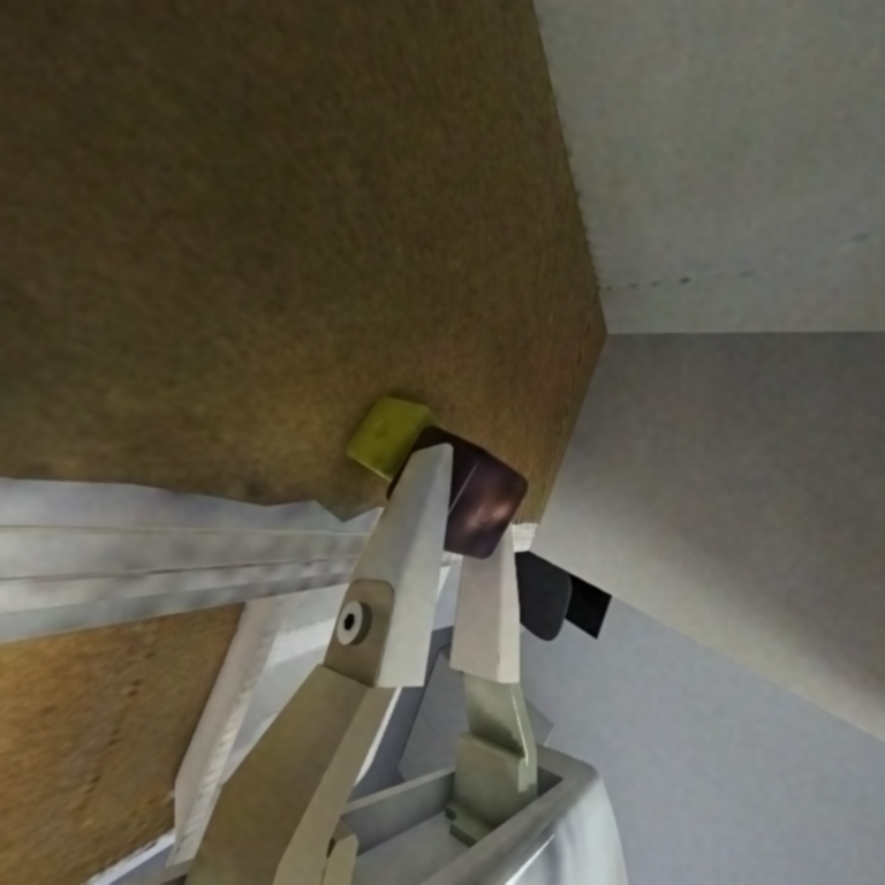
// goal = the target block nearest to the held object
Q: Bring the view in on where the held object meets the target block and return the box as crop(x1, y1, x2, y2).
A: crop(330, 350, 570, 590)
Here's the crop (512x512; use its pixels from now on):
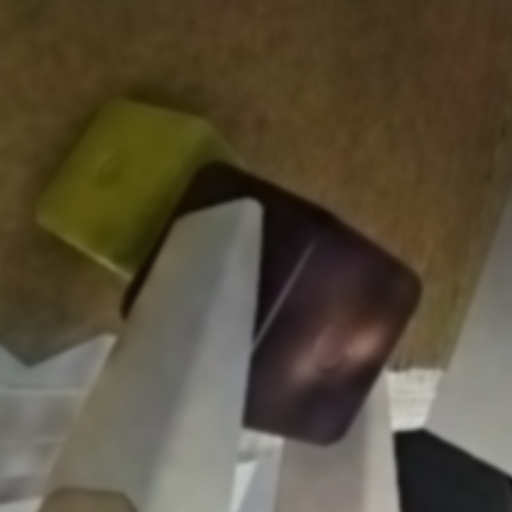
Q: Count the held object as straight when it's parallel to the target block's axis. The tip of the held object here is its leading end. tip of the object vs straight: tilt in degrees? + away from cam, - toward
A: +9°
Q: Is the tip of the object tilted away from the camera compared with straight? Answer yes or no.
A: yes
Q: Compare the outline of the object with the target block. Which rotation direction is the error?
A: Counterclockwise
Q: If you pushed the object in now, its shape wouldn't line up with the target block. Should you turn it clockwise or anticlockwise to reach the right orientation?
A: Turn it clockwise.
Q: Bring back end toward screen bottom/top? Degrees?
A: Toward screen top, 7°
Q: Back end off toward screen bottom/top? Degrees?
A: Toward screen bottom, 7°
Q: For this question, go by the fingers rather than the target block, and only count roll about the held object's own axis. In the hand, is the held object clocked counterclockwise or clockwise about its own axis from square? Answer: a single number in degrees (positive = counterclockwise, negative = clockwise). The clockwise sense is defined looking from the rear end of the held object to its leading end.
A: +8
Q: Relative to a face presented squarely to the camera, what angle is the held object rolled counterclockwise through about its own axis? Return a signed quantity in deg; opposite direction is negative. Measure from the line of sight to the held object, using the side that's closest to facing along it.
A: +7
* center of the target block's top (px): (209, 226)
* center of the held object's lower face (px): (217, 260)
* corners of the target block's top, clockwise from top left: (207, 119), (279, 199), (211, 321), (118, 261)
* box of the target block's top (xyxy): [118, 119, 279, 321]
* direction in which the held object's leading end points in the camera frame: [-0.56, -0.30, 0.77]
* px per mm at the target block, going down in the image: 4.6
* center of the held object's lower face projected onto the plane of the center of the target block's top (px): (194, 250)
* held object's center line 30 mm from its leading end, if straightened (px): (337, 314)
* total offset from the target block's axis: 6.2 mm
